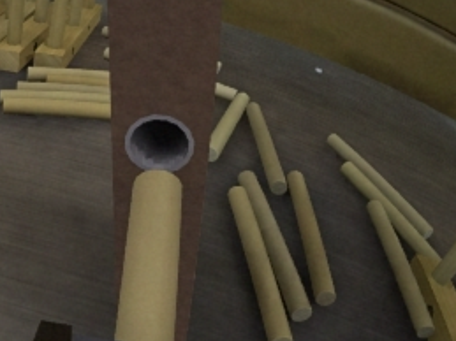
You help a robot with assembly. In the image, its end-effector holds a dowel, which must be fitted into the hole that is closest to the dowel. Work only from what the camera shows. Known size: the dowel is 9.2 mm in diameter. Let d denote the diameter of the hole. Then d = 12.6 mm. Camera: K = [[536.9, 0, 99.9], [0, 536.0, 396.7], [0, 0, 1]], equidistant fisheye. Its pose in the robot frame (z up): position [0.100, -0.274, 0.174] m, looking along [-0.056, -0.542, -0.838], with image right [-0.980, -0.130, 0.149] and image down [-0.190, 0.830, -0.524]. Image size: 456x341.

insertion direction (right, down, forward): [0.13, -0.83, 0.54]
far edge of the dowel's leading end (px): [156, 201]
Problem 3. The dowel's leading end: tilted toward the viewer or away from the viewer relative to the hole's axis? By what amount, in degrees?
11° toward
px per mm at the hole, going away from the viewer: 3.9
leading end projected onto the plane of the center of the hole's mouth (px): [161, 144]
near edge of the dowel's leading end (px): [159, 168]
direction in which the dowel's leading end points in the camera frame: [0.12, -0.92, 0.38]
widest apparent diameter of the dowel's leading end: 49 px
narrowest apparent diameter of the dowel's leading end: 33 px
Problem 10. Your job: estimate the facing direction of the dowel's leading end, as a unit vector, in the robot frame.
[0.04, -0.98, 0.18]
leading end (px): [157, 185]
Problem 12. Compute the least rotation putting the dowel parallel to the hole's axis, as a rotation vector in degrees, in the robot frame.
[11, 0, -2]
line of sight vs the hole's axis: 30°
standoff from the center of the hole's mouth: 16.2 mm
